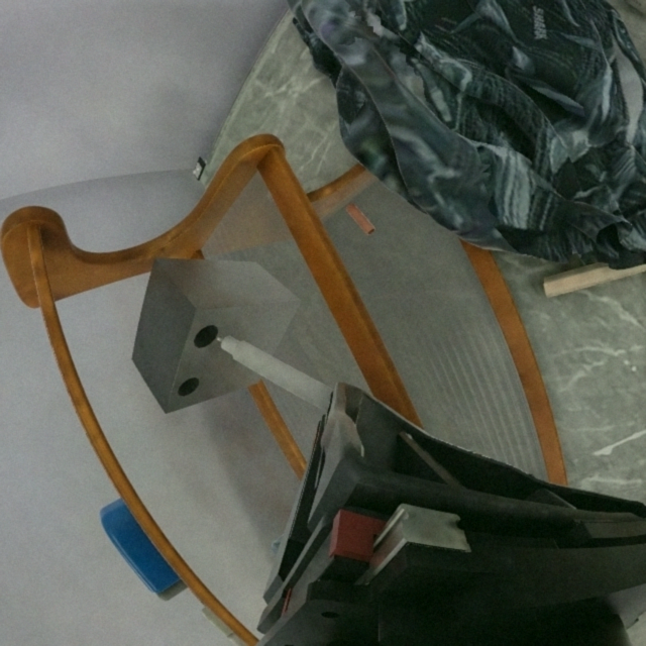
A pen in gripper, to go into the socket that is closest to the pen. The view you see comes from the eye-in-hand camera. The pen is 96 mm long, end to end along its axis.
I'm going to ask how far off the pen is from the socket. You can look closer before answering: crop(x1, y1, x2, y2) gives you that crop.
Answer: crop(180, 290, 290, 400)
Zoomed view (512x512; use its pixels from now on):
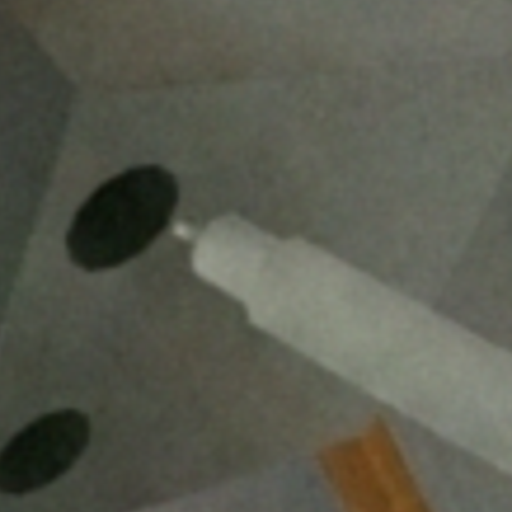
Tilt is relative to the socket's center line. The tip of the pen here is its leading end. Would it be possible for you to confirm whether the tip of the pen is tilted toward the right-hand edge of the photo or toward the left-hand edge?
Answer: It is tilted toward the left-hand edge.
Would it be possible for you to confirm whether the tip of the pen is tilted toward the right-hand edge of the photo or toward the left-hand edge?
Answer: It is tilted toward the left-hand edge.
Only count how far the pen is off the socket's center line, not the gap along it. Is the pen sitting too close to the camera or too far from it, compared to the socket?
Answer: Too far
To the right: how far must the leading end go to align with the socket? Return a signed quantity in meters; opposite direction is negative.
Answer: -0.0041
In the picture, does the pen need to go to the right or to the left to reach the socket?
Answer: It needs to go to the left.
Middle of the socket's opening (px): (123,219)
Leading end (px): (177,221)
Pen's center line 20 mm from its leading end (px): (323,307)
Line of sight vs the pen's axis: 56°
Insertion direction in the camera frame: [-0.71, -0.60, 0.38]
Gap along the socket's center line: 0.0020 m
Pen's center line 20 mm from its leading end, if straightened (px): (290,348)
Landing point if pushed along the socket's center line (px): (167,210)
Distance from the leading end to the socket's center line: 0.0058 m
